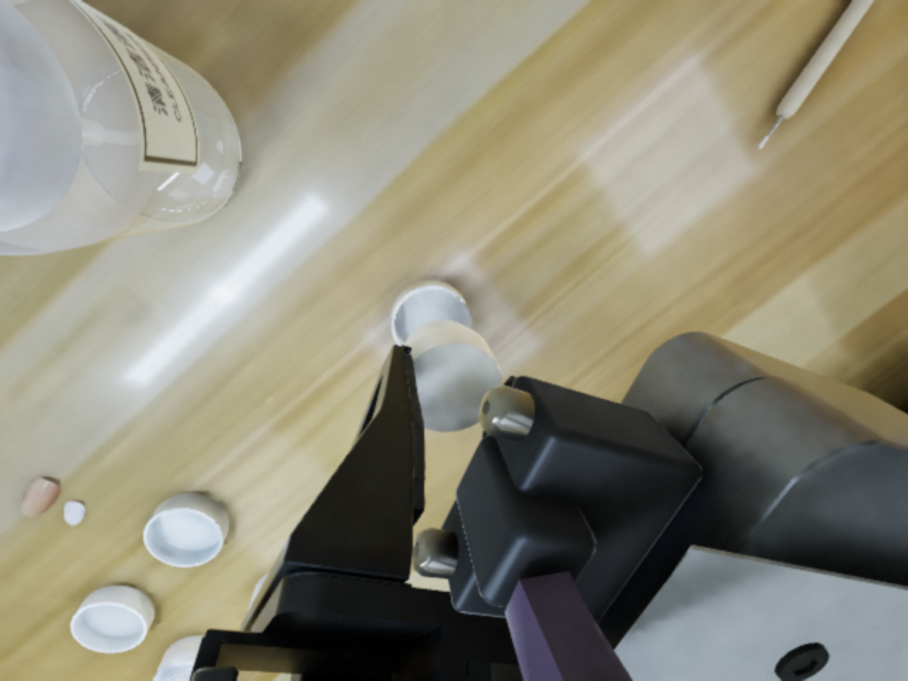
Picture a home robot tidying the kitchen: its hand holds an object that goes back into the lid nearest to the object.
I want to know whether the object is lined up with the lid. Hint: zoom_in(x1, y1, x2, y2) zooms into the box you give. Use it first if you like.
zoom_in(310, 250, 510, 450)
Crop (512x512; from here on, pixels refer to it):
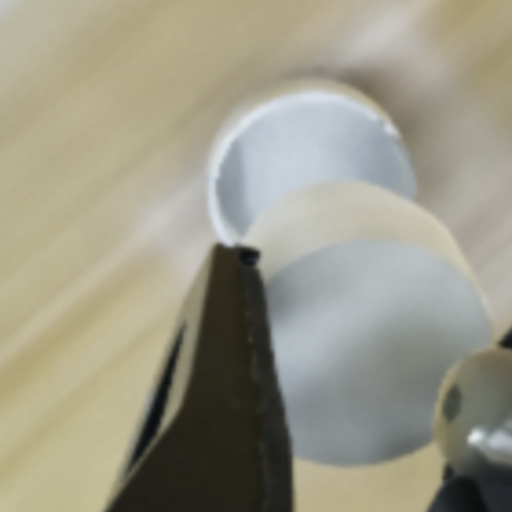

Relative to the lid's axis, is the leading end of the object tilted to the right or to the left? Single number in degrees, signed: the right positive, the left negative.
0

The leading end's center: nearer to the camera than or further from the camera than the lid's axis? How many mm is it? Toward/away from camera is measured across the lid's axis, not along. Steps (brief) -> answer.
Leading end at (336, 273), lid at (312, 193)
Gap along the axis ≈ 27.6 mm
Pushed straight in, it lands at (316, 209)
Its miss has a component of 15.9 px further from the camera
Scale that way ≈ 5.78 px/mm
Offset = 15.9 / 5.78 = 2.8 mm
Final answer: Further, 2.8 mm
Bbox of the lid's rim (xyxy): [216, 100, 407, 281]
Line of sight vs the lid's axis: 20 deg
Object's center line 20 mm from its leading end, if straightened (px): (354, 333)
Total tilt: 5 deg
